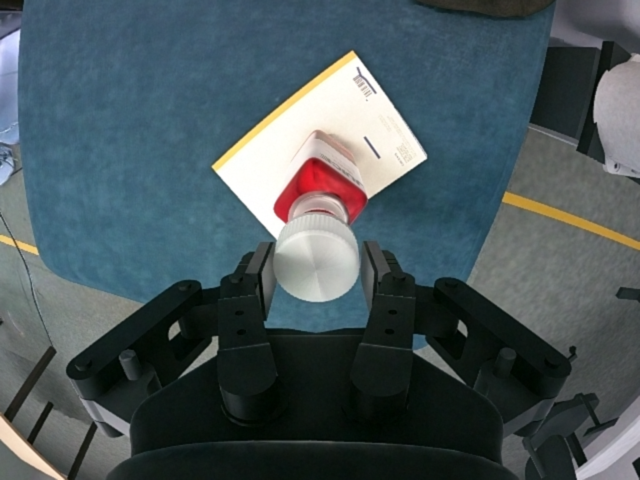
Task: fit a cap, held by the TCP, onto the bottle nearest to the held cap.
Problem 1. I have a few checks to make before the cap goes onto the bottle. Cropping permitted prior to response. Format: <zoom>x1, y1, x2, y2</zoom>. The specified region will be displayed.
<zoom>230, 140, 420, 330</zoom>
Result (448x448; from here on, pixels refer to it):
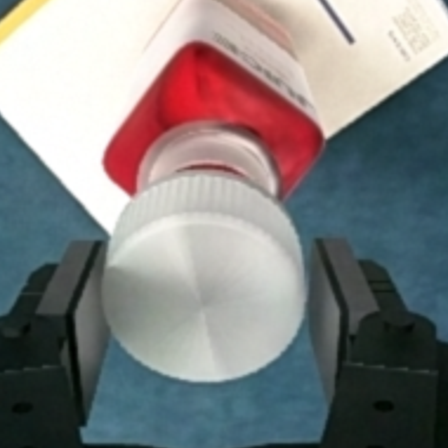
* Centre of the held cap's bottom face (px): (205, 255)
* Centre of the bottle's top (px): (208, 222)
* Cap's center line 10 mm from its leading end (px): (204, 281)
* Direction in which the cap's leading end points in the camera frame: [0.01, -0.50, 0.87]
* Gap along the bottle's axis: 32.1 mm
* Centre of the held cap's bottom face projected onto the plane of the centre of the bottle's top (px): (207, 191)
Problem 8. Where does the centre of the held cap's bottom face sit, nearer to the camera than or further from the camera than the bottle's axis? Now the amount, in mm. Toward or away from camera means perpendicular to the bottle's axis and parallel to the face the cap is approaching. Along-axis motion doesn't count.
8.6 mm nearer
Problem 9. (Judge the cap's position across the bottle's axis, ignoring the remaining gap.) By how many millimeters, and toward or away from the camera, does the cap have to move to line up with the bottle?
8.6 mm away from the camera.
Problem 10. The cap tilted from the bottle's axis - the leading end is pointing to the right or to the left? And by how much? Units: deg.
0 deg
